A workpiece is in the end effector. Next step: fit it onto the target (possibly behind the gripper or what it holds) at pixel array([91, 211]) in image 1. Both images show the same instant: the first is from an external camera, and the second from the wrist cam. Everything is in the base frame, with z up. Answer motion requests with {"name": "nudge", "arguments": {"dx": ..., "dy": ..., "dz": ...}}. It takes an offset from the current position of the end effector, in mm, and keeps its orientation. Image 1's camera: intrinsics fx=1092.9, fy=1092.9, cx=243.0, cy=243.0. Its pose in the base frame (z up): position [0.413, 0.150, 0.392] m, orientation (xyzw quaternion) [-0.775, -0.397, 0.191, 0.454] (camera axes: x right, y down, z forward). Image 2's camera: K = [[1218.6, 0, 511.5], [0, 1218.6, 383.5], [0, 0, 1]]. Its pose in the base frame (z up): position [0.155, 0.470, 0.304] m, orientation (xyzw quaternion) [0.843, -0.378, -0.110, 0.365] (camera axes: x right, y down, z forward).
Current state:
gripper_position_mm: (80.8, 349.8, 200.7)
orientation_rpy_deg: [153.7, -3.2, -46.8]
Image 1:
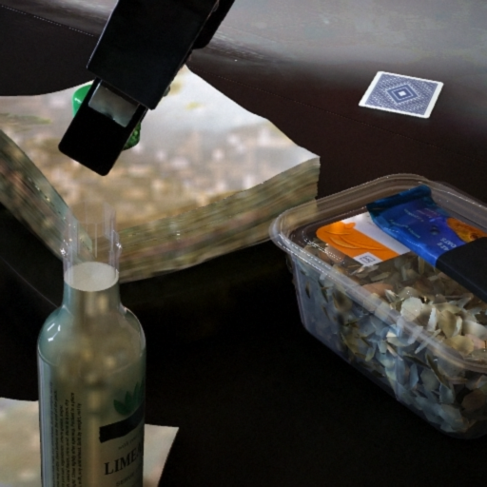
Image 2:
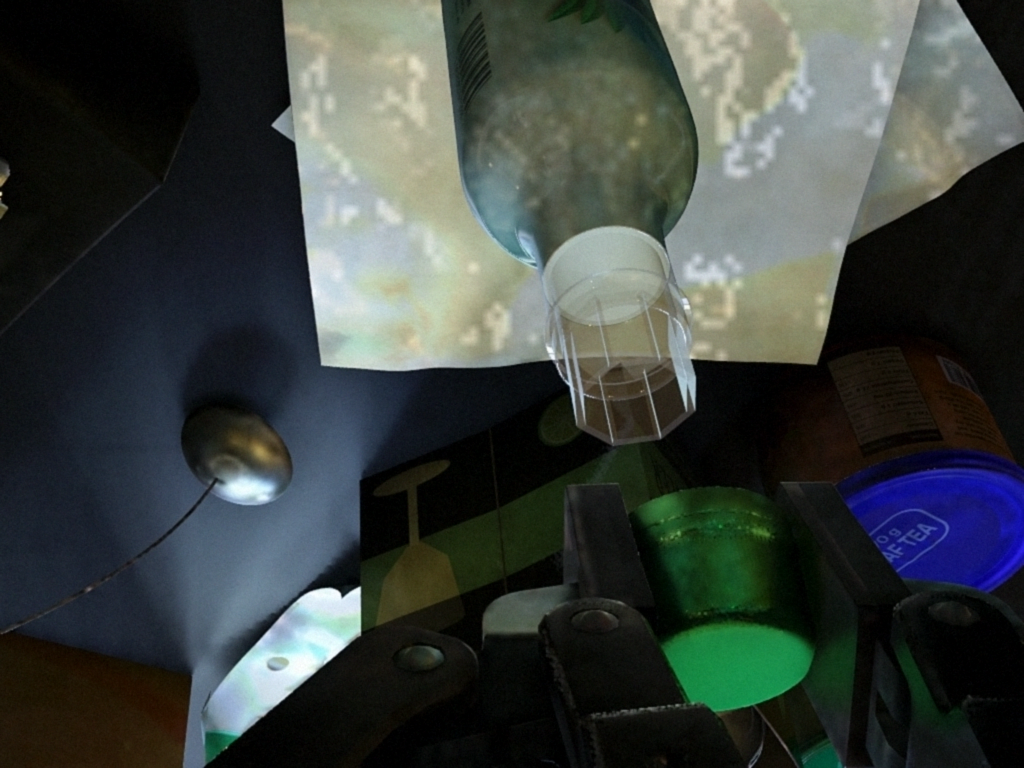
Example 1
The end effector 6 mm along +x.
{"name": "nudge", "arguments": {"dx": 6.0, "dy": 0.0, "dz": 0.0}}

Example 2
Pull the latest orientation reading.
[153.7, -3.2, -46.8]
